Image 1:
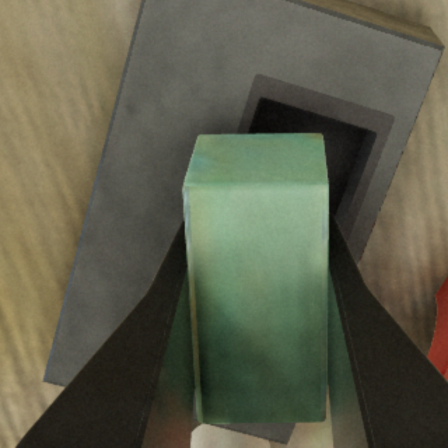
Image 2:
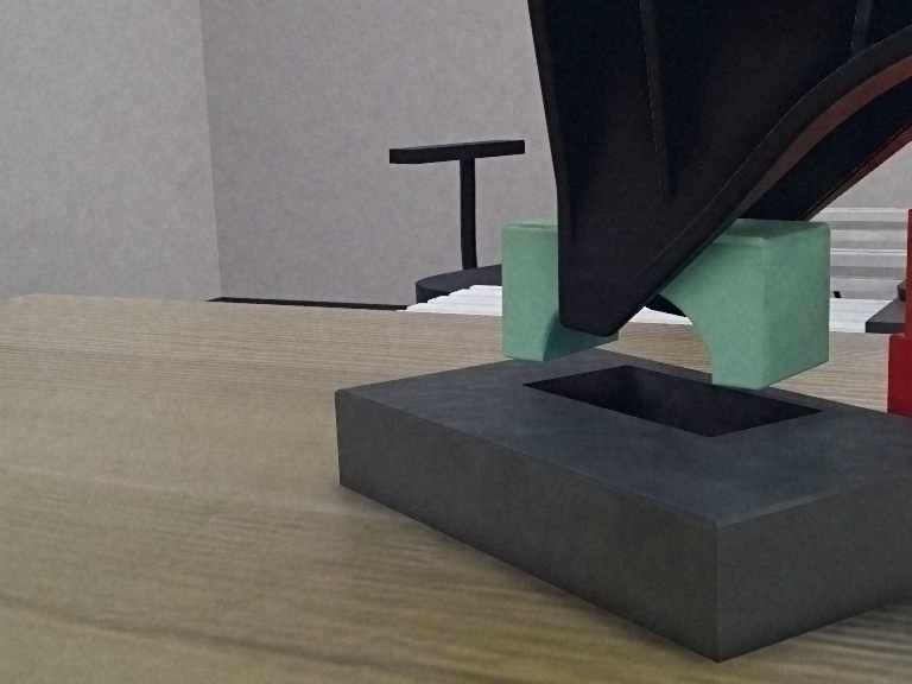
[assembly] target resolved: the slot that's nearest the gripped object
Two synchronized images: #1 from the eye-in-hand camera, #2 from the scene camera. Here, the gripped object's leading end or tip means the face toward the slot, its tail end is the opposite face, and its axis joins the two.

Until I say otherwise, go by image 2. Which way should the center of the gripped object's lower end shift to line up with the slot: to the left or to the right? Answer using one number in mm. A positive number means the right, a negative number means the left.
0
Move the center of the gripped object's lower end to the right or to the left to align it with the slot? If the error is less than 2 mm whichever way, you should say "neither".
neither
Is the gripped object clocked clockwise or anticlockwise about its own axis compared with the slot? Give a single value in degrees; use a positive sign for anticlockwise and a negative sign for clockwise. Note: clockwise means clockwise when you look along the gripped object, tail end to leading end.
18
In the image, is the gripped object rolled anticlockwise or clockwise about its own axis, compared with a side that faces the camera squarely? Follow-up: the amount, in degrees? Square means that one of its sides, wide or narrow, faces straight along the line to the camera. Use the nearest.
31° clockwise
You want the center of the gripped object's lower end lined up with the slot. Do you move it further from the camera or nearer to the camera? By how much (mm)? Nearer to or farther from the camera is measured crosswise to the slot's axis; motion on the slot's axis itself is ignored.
5 mm further
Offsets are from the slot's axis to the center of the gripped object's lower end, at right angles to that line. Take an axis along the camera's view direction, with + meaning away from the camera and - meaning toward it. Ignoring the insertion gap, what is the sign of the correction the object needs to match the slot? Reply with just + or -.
+
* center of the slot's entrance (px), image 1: (281, 221)
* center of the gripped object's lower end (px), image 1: (263, 246)
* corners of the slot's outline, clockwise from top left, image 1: (260, 96), (378, 132), (301, 333), (193, 303)
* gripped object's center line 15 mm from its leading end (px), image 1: (261, 278)
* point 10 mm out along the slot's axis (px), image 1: (281, 240)
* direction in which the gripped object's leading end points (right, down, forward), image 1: [-0.01, -0.33, 0.94]
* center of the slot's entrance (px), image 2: (663, 397)
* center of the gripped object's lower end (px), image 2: (661, 360)
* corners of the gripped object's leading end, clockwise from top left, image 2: (500, 357), (579, 335), (830, 363), (761, 391)
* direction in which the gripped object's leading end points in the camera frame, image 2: [0.03, 0.98, 0.19]
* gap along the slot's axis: 9 mm
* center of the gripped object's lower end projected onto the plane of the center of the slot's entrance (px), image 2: (661, 402)
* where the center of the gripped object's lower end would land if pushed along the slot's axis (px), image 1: (264, 229)
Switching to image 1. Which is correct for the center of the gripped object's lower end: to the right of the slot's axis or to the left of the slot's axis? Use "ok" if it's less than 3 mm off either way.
left
